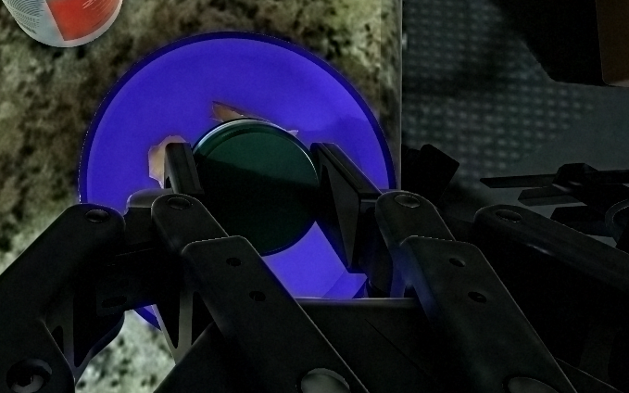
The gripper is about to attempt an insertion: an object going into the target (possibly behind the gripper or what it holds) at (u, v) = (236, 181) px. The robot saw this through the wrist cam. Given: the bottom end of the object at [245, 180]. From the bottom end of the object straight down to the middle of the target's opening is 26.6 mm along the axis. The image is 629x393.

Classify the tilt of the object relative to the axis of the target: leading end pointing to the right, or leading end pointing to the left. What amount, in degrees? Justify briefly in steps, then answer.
Leading end at [245, 180]
10 mm back along its center line: [252, 189]
If it were straight, that would be at [252, 178]
The difference has a component of 0.4 px to the right
At about 3.4 px/mm, that's 0.4 / 3.4 = 0.1 mm
Its tail end leans asin(0.1 / 10) = 1° that way, so its leading end points to the left
Answer: Left, 1°
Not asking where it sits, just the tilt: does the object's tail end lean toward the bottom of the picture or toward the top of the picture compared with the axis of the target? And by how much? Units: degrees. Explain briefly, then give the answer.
Leading end at [245, 180]
10 mm back along its center line: [252, 189]
If it were straight, that would be at [252, 178]
The difference has a component of 10.3 px toward the bottom of the picture
At about 3.45 px/mm, that's 10.3 / 3.45 = 3.0 mm
Its tail end leans asin(3.0 / 10) = 17° that way, so its leading end points toward the top of the picture
Answer: Down, 17°
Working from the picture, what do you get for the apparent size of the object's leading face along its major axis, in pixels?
127 px
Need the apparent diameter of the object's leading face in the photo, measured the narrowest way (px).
123 px
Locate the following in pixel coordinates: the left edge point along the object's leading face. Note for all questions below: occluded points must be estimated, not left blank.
[182, 180]
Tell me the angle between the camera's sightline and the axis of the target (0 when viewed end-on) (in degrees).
10°
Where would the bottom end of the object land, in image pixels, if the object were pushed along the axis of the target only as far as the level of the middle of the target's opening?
[231, 183]
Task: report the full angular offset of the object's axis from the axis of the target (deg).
17°
